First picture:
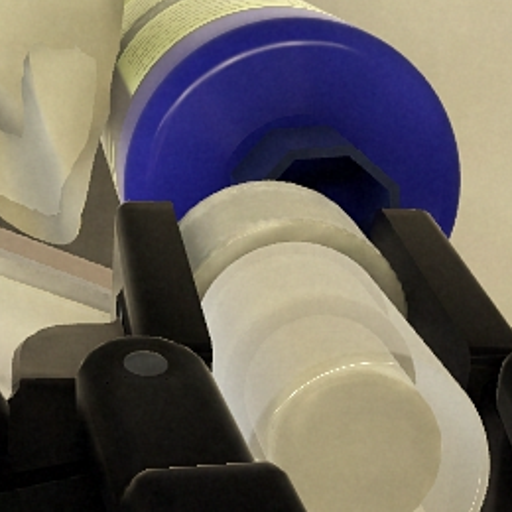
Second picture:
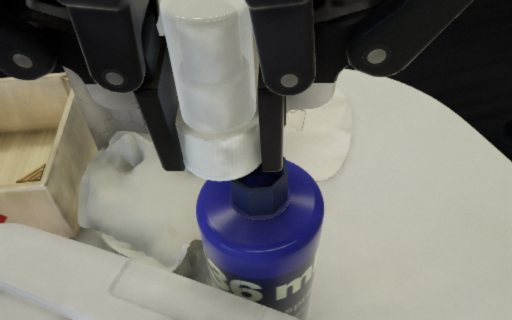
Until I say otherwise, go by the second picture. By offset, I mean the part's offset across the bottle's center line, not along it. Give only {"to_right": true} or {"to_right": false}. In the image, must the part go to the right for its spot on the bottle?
{"to_right": true}

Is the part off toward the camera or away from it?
toward
